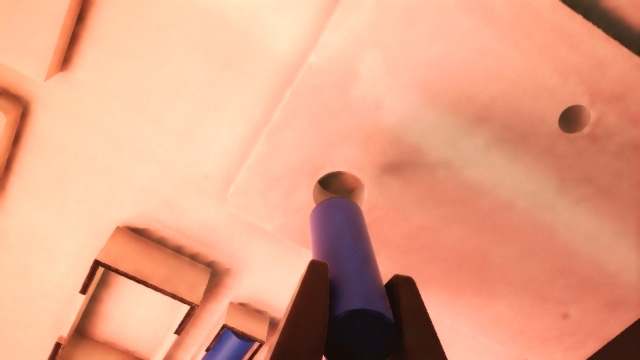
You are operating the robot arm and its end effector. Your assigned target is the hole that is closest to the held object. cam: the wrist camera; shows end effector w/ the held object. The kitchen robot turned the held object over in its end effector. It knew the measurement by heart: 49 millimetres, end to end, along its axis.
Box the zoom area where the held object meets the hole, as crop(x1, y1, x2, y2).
crop(230, 0, 590, 360)
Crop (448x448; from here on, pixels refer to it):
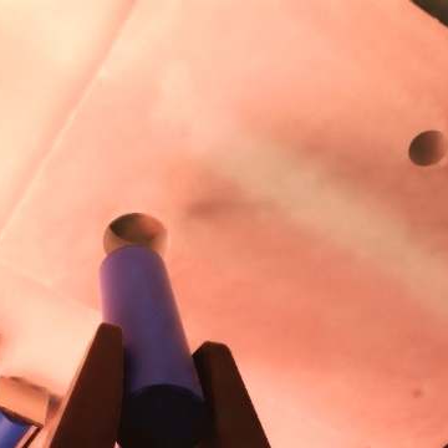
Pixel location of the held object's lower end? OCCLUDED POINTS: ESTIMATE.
[132, 274]
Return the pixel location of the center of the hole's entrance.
[136, 242]
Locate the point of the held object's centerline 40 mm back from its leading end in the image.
[153, 387]
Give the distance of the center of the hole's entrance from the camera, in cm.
16.5 cm
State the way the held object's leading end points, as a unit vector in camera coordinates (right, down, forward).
[-0.06, -0.42, 0.91]
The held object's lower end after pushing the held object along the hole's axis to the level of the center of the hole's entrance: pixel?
[133, 230]
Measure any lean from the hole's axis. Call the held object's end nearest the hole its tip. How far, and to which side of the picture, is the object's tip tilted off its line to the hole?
6° to the left
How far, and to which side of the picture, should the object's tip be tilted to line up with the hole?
6° to the right
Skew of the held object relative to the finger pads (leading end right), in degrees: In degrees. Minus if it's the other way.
0
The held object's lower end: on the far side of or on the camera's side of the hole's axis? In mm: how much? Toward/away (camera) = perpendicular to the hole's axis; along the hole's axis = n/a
camera's side, 3.6 mm
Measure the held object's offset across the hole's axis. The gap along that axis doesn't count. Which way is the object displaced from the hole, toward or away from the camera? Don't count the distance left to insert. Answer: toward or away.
toward
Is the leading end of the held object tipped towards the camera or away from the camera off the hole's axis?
away
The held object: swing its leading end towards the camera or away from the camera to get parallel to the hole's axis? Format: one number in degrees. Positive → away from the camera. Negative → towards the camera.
-5
